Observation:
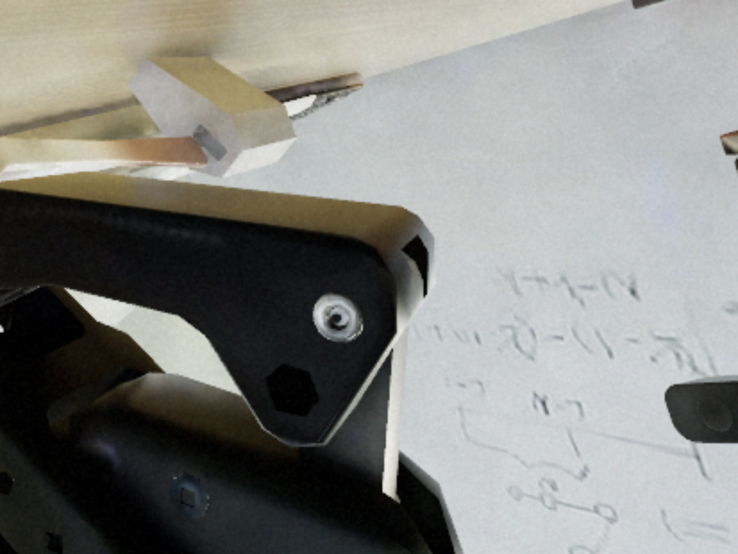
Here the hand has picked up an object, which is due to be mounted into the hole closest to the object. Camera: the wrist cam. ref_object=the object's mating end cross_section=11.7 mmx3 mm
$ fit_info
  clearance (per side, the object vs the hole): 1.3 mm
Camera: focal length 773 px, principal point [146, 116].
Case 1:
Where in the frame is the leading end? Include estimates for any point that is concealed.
[200, 151]
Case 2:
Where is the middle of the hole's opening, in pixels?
[209, 142]
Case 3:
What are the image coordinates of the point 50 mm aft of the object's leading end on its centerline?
[122, 152]
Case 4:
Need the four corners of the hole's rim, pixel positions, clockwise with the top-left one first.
[199, 122], [228, 150], [219, 162], [190, 134]
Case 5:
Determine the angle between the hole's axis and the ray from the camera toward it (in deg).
29.2°
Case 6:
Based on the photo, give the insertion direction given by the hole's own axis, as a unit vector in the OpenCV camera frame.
[0.55, -0.07, 0.83]
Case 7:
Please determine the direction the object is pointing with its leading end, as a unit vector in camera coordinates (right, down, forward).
[0.50, 0.04, 0.86]
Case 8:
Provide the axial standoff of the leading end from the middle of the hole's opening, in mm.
4.3 mm
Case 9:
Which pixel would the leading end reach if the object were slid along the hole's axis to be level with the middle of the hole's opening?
[206, 150]
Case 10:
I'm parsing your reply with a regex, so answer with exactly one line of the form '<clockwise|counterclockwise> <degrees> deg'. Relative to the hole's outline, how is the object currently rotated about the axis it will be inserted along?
clockwise 14.2 deg
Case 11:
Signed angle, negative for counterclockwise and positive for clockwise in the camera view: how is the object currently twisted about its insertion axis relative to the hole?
14.2°
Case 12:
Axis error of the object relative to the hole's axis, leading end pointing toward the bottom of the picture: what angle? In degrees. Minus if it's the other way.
5.4
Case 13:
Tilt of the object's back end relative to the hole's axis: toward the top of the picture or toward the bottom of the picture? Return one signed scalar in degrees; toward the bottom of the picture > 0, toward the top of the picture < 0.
-5.4
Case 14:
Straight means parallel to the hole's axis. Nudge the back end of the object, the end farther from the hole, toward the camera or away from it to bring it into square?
Away from it
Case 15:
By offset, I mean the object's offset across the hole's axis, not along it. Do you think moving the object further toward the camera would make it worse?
No
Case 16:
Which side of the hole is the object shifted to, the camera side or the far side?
The far side, 2.0 mm.
